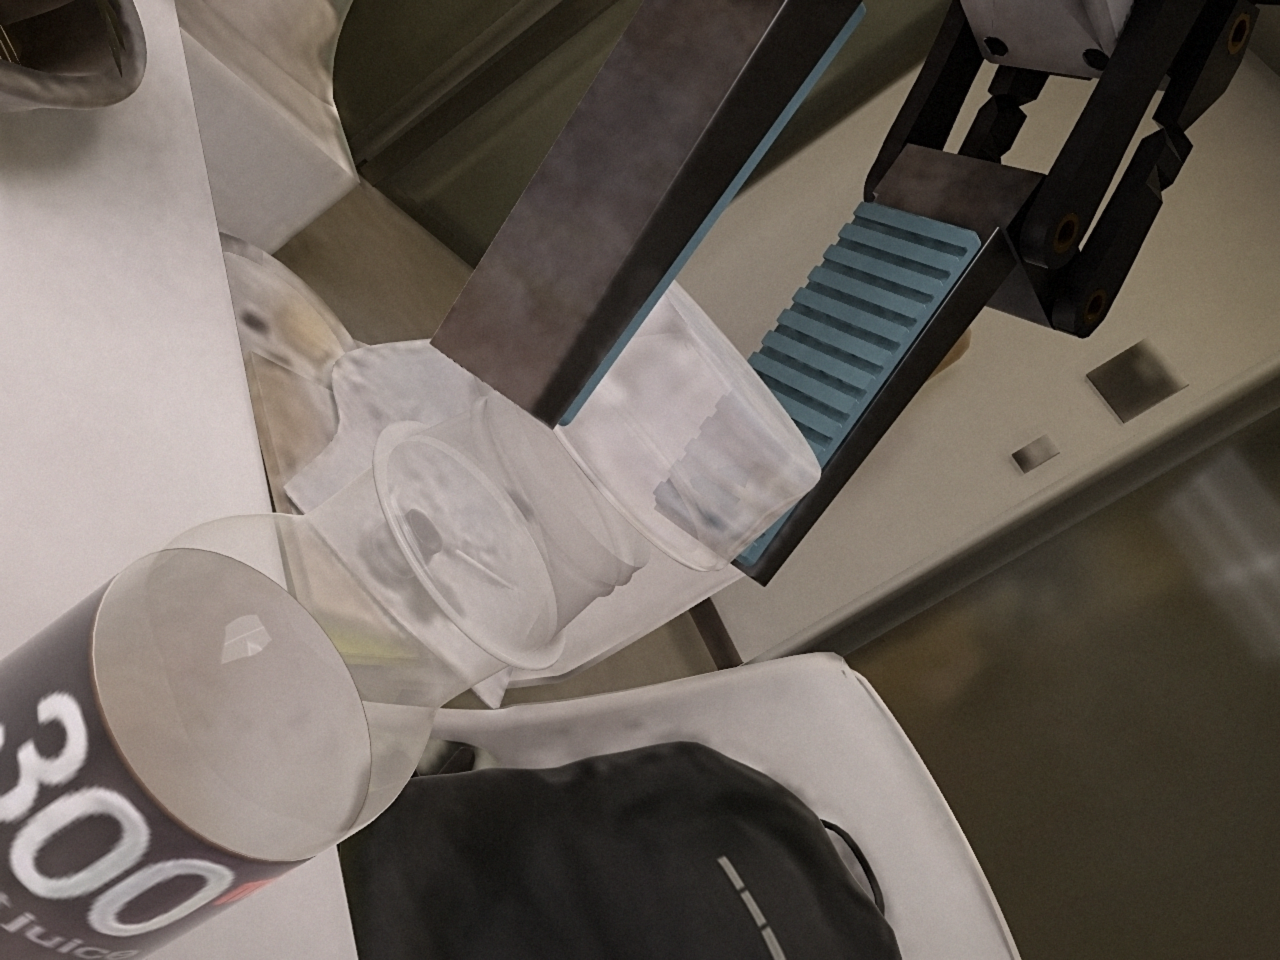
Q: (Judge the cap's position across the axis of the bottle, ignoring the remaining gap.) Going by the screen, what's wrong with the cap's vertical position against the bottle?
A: It's low
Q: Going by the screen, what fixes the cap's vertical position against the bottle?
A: Bring it higher
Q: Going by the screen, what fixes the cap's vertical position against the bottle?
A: Bring it higher
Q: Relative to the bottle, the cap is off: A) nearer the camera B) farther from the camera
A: A
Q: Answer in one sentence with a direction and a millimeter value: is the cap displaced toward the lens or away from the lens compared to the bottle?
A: It is displaced 1.5 mm toward the lens.
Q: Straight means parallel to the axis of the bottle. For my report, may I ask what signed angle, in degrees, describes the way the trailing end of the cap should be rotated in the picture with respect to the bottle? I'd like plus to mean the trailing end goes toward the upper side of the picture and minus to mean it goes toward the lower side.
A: -6°
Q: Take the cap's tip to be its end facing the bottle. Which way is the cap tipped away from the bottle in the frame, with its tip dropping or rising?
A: dropping
